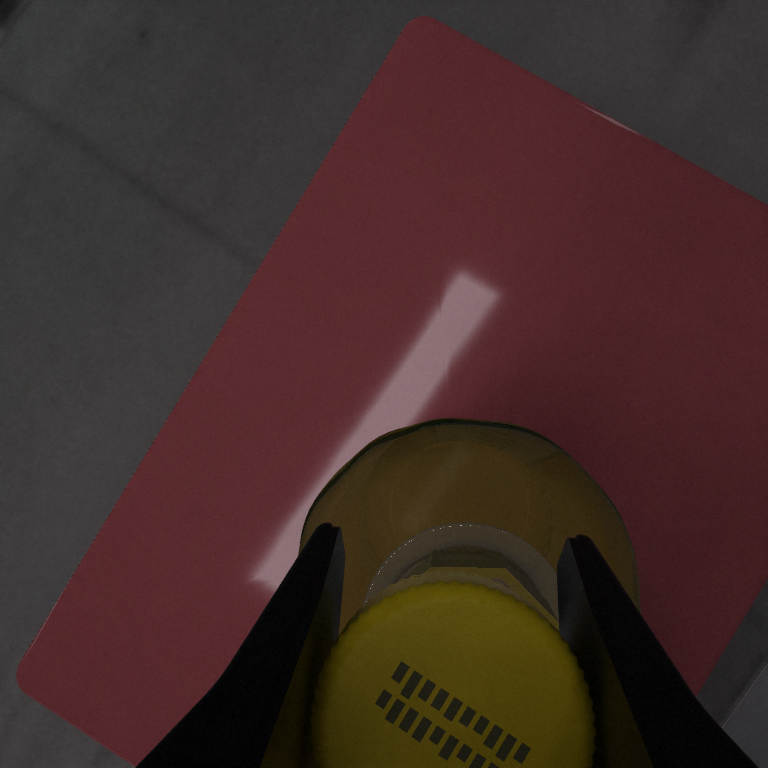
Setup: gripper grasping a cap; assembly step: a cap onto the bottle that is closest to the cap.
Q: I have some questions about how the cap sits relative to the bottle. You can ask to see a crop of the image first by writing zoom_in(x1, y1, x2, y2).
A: zoom_in(210, 378, 600, 768)
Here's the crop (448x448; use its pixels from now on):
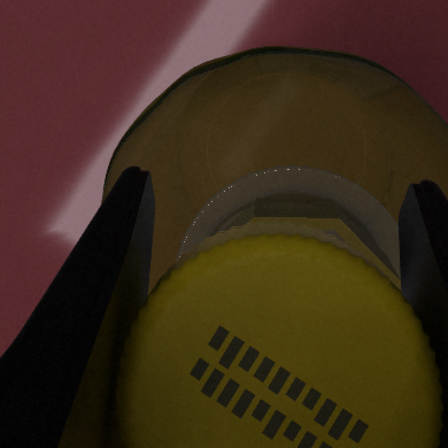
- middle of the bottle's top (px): (296,322)
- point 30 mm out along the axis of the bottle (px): (301,408)
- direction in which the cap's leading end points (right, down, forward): [0.05, 0.16, 0.99]
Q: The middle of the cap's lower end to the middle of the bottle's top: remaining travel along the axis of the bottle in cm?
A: Hard to tell when looking along the axis: roughly 0.00 to 1.00 cm. A look from the side would help.
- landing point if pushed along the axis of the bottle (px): (274,348)
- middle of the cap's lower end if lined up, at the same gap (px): (297,337)
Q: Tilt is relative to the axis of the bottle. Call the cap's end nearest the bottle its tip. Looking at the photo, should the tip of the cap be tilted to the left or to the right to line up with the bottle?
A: To the right.
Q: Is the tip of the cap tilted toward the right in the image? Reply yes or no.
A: no
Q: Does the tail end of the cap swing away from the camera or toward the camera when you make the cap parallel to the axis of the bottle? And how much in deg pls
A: away, 6°
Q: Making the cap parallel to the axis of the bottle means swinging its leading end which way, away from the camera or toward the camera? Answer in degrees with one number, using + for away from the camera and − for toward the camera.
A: -6
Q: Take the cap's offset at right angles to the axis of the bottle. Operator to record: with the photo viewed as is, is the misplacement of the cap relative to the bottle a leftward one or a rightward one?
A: Leftward
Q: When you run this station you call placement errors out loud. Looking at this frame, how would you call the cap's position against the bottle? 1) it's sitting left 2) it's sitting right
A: 1
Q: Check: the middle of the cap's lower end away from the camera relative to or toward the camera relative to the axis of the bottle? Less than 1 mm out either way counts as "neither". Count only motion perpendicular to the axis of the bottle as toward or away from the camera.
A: away
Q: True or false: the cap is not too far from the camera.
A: False
